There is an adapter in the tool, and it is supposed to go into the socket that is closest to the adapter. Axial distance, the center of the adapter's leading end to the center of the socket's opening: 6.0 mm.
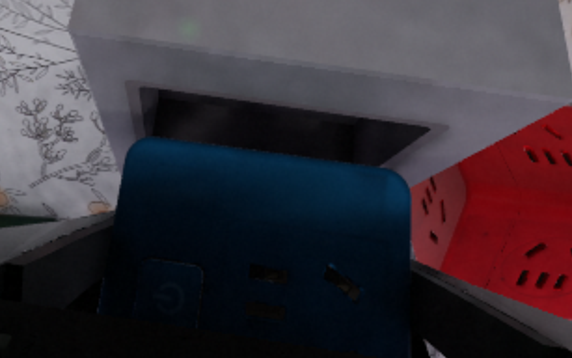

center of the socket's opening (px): (264, 144)
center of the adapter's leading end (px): (259, 164)
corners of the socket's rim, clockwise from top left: (138, 85), (433, 127), (352, 185), (148, 155)
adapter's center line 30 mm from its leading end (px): (246, 294)
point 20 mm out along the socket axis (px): (258, 224)
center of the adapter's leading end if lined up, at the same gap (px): (262, 167)
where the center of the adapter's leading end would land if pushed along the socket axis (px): (261, 141)
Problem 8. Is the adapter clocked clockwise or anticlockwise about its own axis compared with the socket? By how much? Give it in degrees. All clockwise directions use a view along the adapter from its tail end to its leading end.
anticlockwise, 3°
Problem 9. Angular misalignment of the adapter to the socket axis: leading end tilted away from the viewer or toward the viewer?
toward
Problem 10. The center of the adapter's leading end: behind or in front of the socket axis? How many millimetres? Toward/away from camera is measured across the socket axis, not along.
in front, 2.7 mm
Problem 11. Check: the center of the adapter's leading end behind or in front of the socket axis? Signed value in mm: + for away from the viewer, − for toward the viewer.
-2.7
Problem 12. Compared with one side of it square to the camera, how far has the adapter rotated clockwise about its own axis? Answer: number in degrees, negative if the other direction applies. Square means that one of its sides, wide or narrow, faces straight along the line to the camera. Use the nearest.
3
